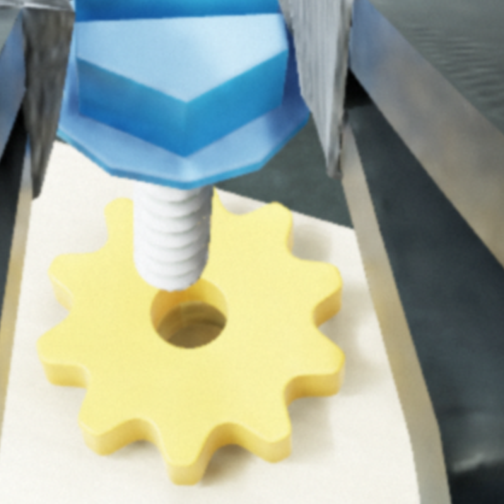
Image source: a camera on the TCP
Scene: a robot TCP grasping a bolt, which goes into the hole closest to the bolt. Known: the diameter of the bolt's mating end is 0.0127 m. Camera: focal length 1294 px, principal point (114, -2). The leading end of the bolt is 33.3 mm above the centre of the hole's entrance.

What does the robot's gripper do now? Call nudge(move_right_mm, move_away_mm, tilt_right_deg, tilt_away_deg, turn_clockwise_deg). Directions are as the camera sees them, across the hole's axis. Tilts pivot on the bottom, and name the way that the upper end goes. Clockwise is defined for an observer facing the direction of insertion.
nudge(1.5, 7.9, -5, 1, 0)
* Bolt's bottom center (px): (171, 257)
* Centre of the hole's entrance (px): (189, 311)
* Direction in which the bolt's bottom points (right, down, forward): [0.02, 0.65, 0.76]
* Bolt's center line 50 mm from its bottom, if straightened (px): (138, 53)
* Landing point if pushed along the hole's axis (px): (187, 355)
